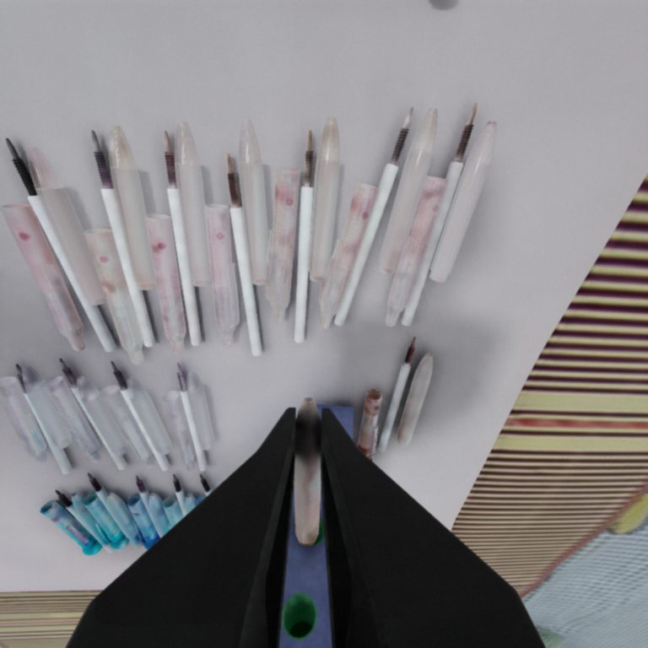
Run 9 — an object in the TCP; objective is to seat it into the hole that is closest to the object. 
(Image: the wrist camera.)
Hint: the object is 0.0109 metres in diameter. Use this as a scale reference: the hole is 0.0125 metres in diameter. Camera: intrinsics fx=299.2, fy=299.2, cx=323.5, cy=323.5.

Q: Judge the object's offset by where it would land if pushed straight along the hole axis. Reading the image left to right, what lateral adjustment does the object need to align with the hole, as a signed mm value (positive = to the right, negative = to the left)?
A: +2.0 mm

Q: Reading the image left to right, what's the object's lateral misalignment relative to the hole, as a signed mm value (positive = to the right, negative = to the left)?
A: -2.0 mm

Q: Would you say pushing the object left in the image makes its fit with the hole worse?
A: Yes

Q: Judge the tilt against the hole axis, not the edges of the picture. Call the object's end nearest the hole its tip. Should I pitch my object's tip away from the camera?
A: Yes.

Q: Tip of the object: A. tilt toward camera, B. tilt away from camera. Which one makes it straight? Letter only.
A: B

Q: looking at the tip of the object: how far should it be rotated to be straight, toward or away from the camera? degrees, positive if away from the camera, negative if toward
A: +2°

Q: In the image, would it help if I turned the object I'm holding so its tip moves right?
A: Yes

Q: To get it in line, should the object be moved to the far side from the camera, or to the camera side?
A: To the far side from the camera, 3.0 mm.

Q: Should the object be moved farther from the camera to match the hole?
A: Yes
